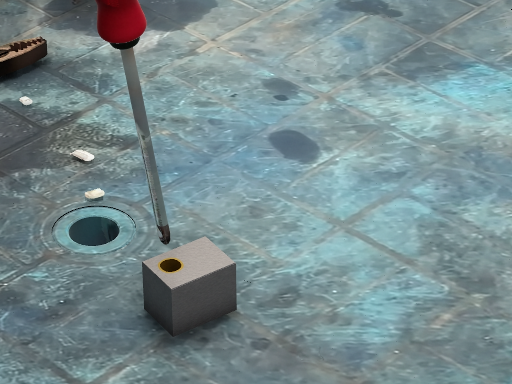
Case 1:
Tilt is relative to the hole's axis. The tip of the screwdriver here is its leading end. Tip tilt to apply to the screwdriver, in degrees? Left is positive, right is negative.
+7°
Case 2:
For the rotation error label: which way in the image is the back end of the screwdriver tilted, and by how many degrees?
Left, 7°
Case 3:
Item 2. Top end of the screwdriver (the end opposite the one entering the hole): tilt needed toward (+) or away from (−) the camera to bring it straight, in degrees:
-3°
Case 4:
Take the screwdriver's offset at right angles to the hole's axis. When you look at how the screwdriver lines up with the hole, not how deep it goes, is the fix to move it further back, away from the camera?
Yes
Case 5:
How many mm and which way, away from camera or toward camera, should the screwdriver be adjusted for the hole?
2.5 mm away from the camera.
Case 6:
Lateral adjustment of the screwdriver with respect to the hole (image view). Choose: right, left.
Right
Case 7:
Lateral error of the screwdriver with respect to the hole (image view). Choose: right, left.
Left
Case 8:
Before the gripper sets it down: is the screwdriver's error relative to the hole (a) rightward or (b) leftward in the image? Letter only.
b
